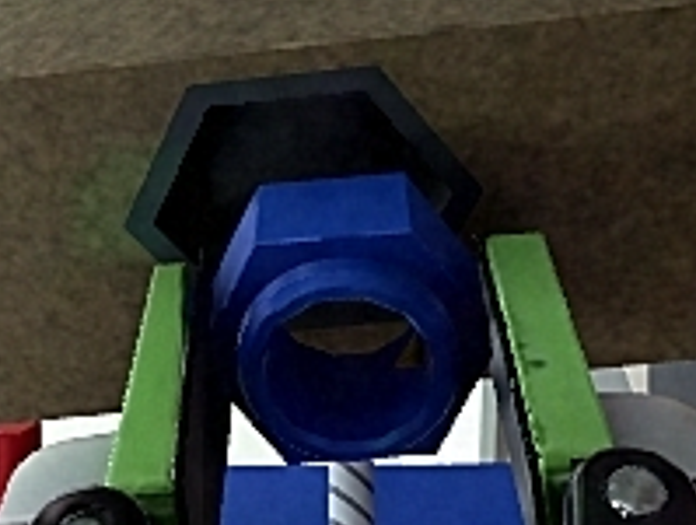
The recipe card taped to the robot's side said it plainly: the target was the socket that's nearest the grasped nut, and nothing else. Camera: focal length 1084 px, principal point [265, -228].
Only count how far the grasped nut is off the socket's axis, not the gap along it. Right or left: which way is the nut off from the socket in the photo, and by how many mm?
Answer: Right, 5.4 mm

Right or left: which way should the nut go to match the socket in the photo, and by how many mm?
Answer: Left, 5.4 mm

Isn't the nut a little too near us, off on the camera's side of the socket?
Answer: No

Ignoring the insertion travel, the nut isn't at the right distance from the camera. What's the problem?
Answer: It's too far from the camera.

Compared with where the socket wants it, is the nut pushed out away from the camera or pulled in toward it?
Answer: Pushed out

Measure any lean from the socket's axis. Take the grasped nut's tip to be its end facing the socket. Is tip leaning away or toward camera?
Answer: away

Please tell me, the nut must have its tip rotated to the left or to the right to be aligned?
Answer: To the left.
